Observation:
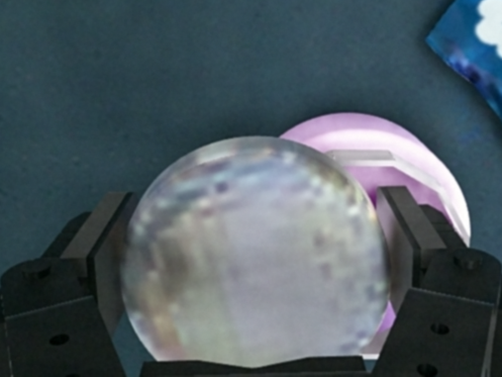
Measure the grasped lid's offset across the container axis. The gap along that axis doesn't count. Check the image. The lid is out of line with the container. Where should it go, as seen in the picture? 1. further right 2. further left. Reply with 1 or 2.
1
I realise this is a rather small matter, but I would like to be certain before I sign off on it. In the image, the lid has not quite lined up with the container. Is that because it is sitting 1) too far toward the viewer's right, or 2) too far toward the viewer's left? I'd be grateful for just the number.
2
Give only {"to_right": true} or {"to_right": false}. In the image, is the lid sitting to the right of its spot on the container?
{"to_right": false}
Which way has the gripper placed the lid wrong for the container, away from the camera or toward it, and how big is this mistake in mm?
Toward the camera, 7.7 mm.
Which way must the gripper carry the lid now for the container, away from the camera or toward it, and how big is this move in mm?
Away from the camera, 7.7 mm.
